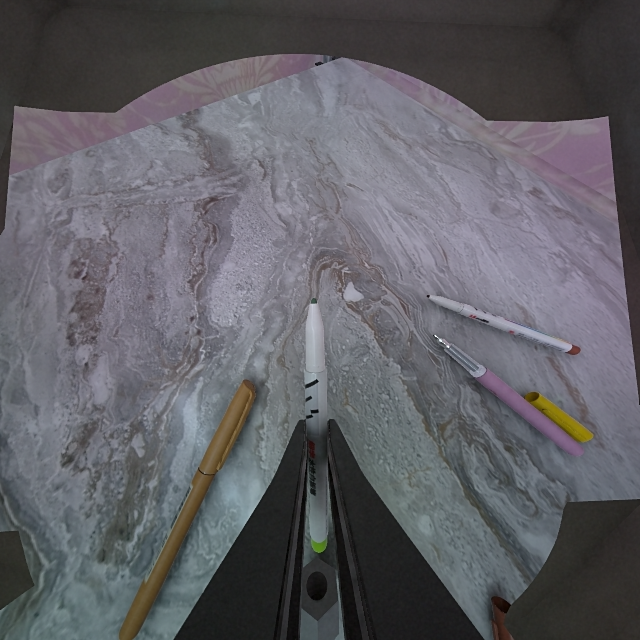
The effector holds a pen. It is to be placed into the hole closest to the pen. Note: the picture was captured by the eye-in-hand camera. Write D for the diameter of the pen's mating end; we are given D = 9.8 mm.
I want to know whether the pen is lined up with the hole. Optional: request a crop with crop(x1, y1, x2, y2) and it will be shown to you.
crop(230, 430, 440, 640)
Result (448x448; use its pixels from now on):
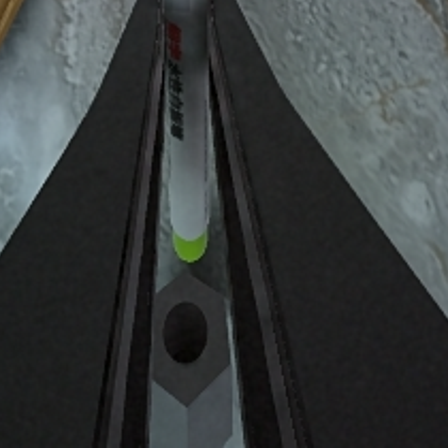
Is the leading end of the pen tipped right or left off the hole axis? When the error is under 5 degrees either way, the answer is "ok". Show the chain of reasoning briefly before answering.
Leading end at x=190, y=239
50 mm back along its center line: x=186, y=69
If it were straight, that would be at x=188, y=35
The difference has a component of 1.9 px left
At about 4.08 px/mm, that's 1.9 / 4.08 = 0.5 mm
Its tail end leans asin(0.5 / 50) = 1° that way, so its leading end points right
Answer: ok
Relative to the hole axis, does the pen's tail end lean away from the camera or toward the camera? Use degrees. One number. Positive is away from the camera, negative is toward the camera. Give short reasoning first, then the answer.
If it were straight, the pen would be seen about 42° from end-on
It's seen about 30° from end-on
Its tail end leans 42 - 30 = 12° toward the camera, so its leading end points away from the camera
Answer: -12
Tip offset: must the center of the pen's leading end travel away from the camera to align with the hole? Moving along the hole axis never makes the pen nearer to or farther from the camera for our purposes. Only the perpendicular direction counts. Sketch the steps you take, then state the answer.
Leading end at x=190, y=239, hole at x=185, y=331
Gap along the axis ≈ 18.3 mm
Pushed straight in, it lands at x=191, y=315
Its miss has a component of 15.0 px away from the camera
Scale that way ≈ 5.5 px/mm
Offset = 15.0 / 5.5 = 2.7 mm
Answer: No
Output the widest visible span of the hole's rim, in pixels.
62 px
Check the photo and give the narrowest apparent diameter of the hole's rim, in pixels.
45 px
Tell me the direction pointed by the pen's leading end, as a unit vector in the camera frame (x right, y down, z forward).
[0.02, 0.99, 0.17]
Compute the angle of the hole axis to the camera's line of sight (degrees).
38 degrees
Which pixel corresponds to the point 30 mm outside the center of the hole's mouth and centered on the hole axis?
x=183, y=202
